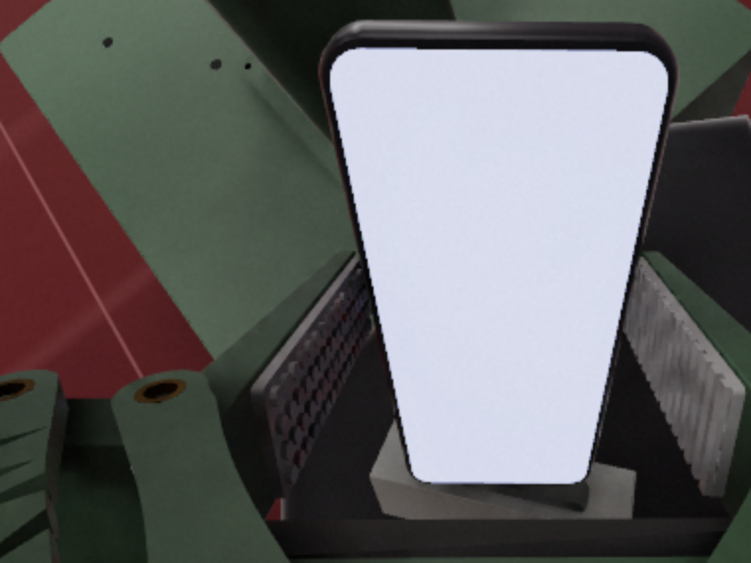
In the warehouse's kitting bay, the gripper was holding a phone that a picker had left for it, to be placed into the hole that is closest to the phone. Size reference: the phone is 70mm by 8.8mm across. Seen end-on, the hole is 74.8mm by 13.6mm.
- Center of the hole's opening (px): (497, 477)
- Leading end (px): (499, 476)
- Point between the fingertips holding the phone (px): (499, 285)
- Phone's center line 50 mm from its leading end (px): (499, 398)
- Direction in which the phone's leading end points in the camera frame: [-0.01, 0.72, 0.70]
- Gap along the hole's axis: 8.3 mm
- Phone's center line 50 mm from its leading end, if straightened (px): (498, 405)
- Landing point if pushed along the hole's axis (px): (499, 486)
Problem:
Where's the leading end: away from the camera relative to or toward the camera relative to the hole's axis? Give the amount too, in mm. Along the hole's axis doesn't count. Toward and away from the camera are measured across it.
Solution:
Toward, 4.1 mm
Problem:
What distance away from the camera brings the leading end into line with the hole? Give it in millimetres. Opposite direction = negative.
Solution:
4.1
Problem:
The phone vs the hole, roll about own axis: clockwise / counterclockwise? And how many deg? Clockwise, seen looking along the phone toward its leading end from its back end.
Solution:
Counterclockwise, 13 degrees
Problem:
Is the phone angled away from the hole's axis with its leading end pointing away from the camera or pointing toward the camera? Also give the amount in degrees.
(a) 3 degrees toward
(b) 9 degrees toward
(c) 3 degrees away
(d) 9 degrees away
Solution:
a
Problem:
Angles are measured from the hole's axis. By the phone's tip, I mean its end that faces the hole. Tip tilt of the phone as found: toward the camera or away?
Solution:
As found, the tip is tilted 3° toward the camera.
